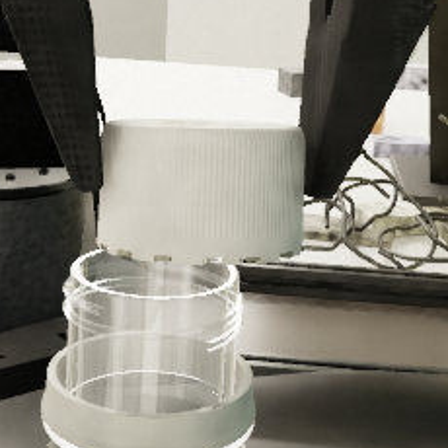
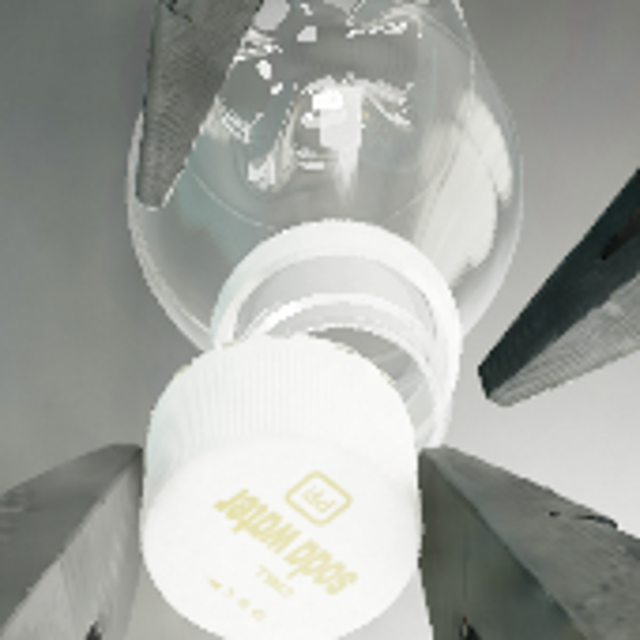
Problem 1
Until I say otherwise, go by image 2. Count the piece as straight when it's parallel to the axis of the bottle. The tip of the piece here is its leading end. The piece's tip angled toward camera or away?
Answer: toward
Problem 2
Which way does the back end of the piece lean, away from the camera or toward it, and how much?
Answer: Away from the camera, 8.8 degrees.
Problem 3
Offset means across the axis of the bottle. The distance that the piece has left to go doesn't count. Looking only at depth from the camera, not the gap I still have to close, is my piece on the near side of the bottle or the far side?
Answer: It's on the far side.
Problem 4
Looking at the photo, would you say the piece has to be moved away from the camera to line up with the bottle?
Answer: No
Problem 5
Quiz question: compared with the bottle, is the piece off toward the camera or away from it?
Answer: Away from it
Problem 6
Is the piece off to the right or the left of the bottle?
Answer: It's off to the left.
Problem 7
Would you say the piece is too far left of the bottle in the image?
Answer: Yes
